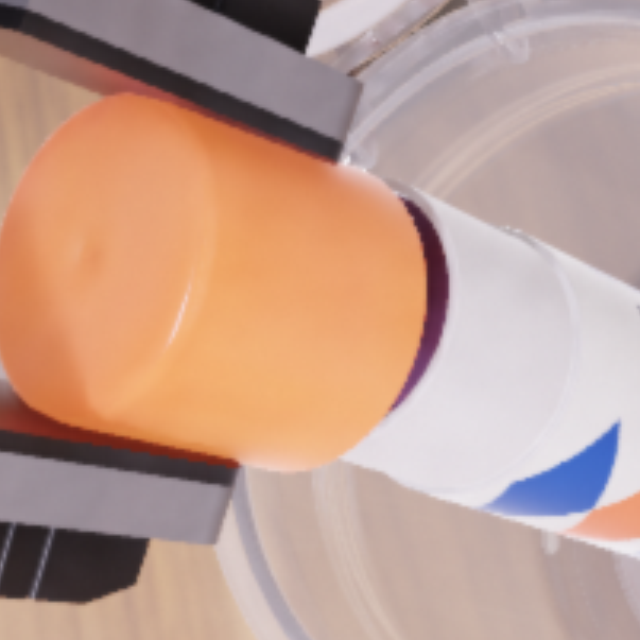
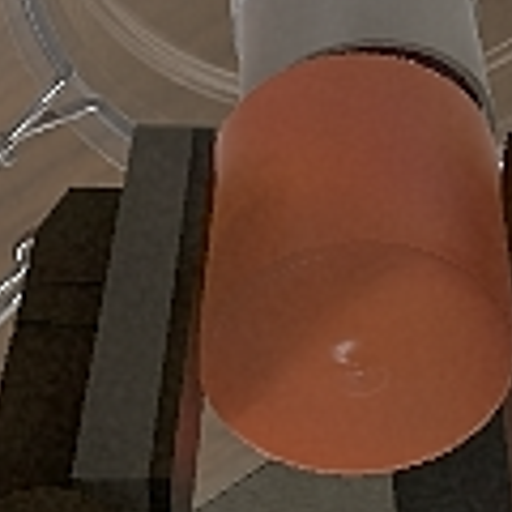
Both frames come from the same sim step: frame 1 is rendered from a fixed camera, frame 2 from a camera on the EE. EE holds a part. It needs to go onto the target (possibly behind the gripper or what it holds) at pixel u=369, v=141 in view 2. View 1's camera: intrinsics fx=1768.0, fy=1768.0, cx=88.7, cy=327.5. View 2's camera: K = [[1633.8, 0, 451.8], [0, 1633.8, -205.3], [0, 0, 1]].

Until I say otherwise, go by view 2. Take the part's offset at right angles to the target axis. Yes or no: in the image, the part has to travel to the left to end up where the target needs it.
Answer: No
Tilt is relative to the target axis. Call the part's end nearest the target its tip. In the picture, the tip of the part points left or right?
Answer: right
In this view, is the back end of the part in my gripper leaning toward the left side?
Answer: Yes
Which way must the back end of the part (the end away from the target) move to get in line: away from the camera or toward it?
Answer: Away from the camera
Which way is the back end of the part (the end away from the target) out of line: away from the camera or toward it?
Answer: Toward it
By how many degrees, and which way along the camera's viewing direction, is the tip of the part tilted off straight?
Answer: 4° away from the camera
